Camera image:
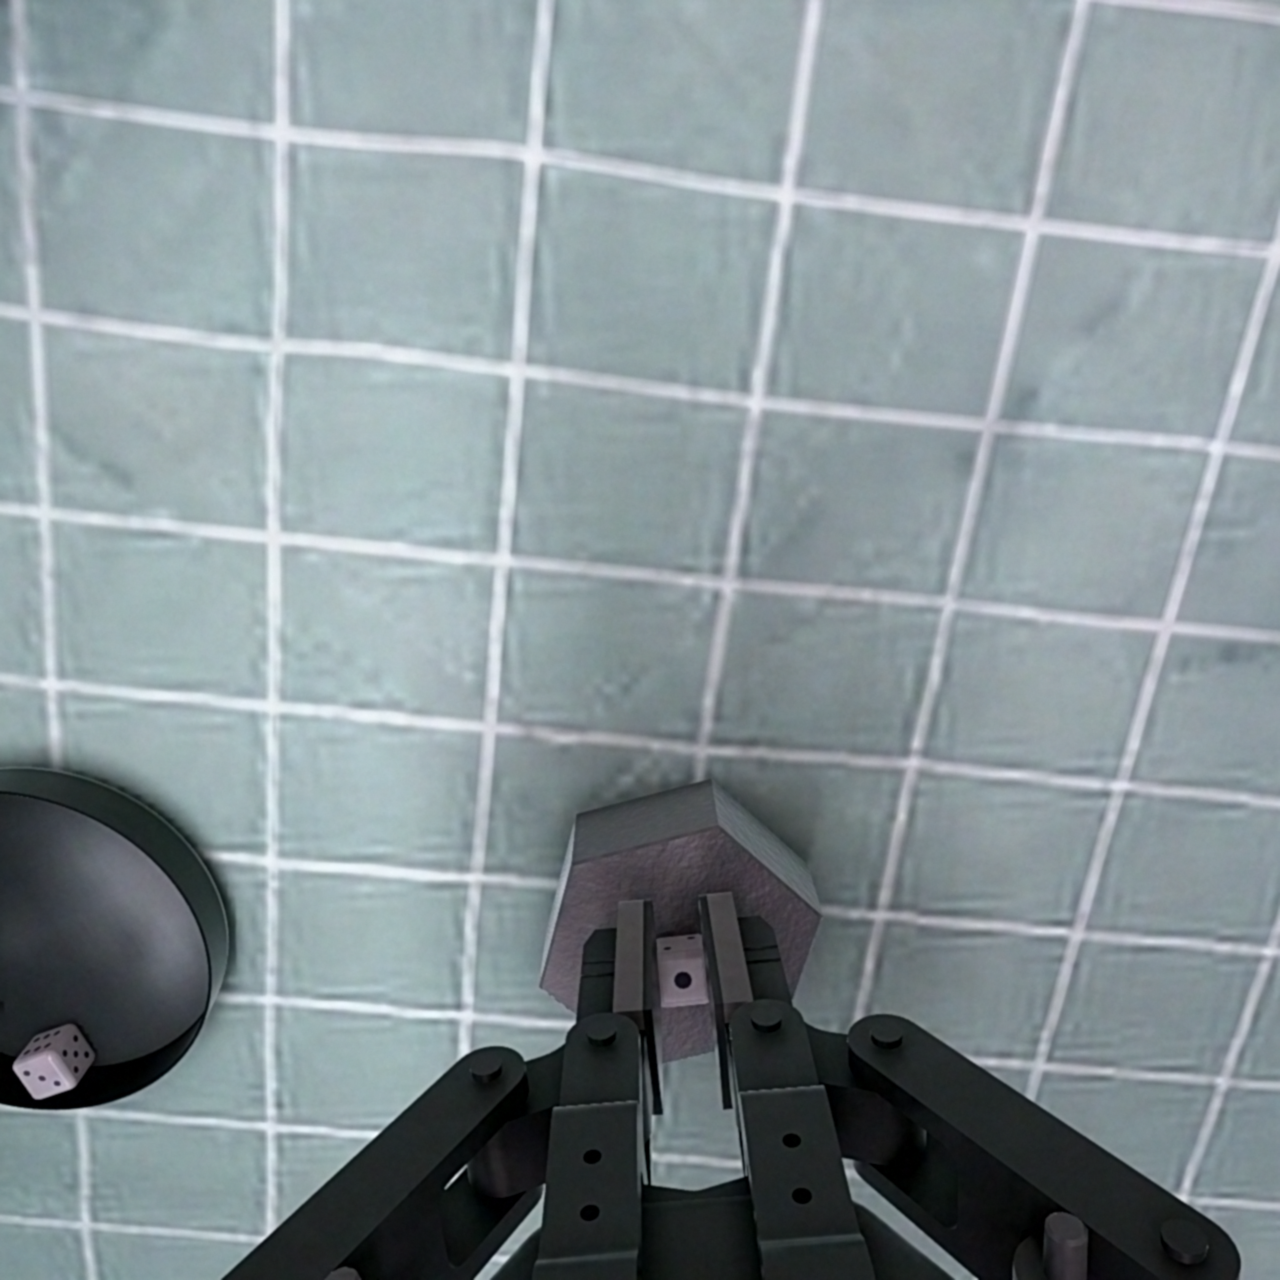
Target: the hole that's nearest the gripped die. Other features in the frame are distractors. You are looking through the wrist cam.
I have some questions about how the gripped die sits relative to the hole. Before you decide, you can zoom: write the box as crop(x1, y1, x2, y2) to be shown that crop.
crop(600, 870, 750, 1020)
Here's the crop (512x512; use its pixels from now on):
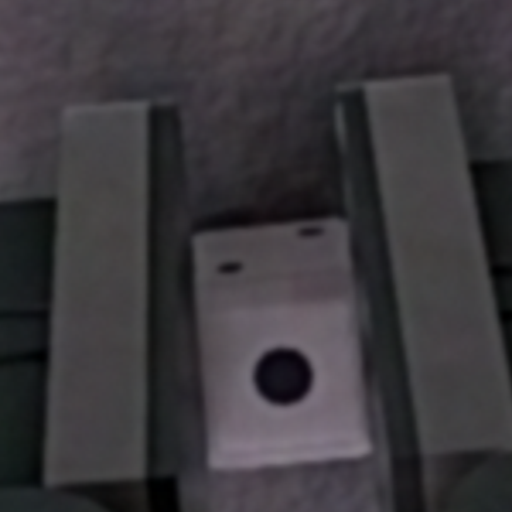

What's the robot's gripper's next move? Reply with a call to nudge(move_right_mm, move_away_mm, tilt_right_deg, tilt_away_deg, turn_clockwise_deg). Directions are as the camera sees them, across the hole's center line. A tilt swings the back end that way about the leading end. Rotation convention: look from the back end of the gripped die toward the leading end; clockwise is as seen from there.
nudge(-0.3, -0.2, 0, 16, -10)
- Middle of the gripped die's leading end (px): (278, 308)
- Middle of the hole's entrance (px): (271, 285)
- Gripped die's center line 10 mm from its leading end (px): (282, 367)
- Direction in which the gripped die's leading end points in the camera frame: [0.02, -0.05, 1.00]
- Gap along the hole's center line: 2.1 mm
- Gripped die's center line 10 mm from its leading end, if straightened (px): (286, 410)
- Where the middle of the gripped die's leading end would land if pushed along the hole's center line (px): (277, 287)
